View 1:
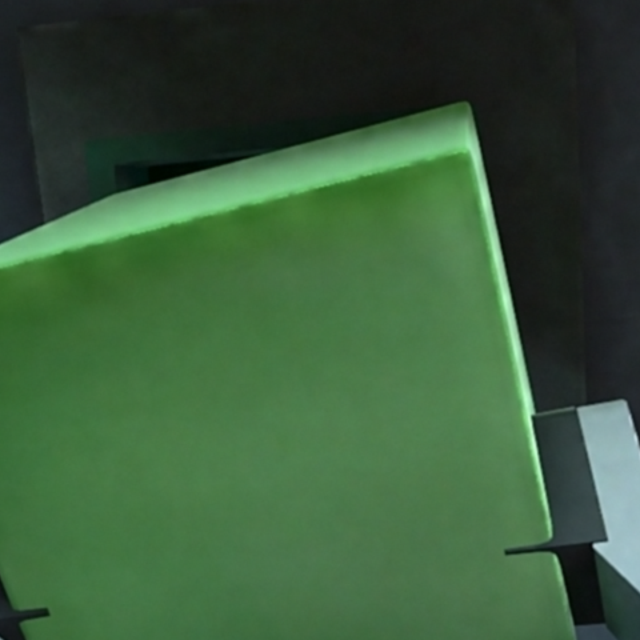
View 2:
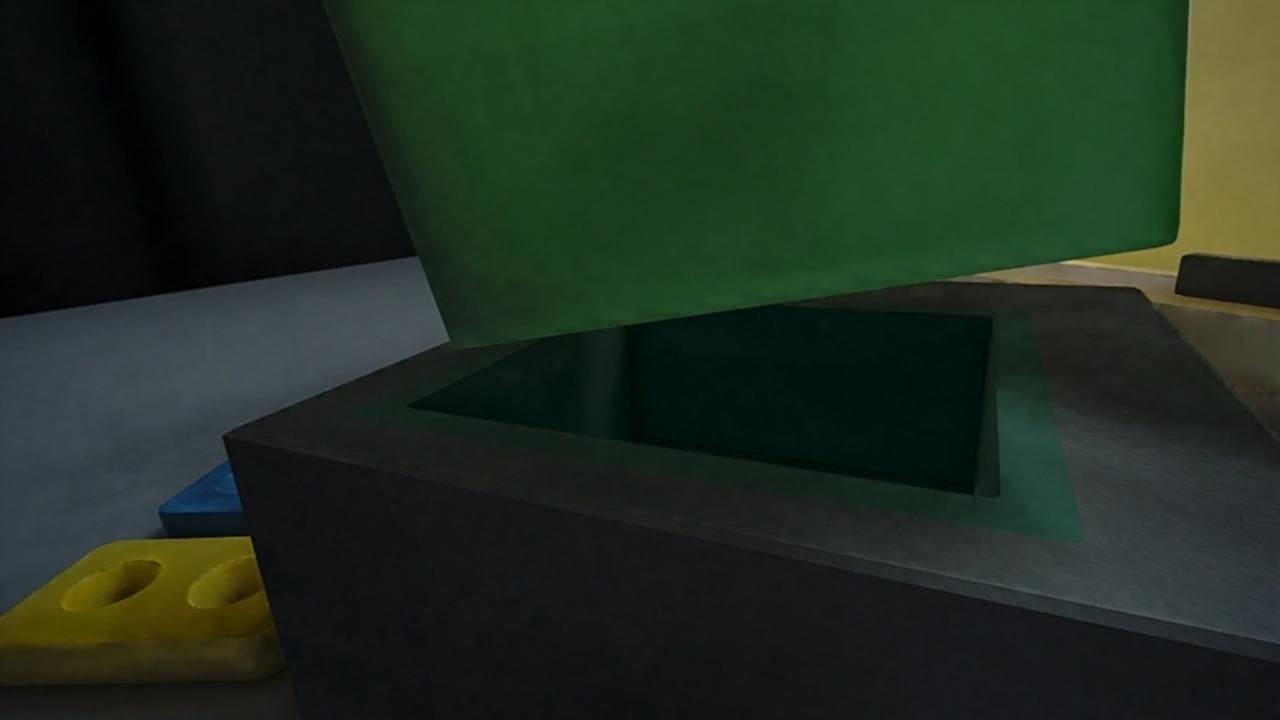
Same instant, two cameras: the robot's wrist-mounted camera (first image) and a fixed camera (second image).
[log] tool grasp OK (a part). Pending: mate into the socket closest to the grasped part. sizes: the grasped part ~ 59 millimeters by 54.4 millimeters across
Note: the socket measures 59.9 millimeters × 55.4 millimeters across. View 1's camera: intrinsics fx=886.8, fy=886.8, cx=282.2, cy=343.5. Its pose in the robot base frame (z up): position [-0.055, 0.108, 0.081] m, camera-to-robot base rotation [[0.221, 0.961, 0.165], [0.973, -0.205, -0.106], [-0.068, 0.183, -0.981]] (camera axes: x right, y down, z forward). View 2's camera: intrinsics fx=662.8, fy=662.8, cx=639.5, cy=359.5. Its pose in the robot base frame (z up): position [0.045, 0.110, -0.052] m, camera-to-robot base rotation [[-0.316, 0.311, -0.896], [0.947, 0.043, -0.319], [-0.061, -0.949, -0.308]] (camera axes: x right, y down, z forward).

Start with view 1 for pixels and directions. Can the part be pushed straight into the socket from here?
Not yet. Swing the part's back end 7 degrees to the right and 8 degrees toward the top of the picture, pivoting on its leading end. Turn it 9 degrees clockwise, as seen from its back end. Move the part 5.8 mm to the left. Then guide it straight in.
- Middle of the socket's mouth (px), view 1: [293, 303]
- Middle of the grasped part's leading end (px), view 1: [323, 314]
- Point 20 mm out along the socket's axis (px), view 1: [286, 320]
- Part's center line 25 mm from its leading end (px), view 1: [296, 366]
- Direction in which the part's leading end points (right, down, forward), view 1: [0.19, -0.32, 0.93]
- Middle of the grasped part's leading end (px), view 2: [778, 230]
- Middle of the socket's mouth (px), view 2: [733, 356]
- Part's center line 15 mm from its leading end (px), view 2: [755, 97]
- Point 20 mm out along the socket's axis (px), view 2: [730, 197]
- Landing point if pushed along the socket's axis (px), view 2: [778, 359]
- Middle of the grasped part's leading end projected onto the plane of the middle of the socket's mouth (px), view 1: [325, 300]
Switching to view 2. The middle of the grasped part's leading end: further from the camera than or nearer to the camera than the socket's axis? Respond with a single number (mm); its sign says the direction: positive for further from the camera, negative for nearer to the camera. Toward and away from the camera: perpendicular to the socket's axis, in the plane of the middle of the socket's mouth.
-1.7
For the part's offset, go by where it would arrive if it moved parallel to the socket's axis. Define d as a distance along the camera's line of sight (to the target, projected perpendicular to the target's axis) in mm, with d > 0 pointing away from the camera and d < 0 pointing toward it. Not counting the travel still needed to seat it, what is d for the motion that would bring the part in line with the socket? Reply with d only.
1.7
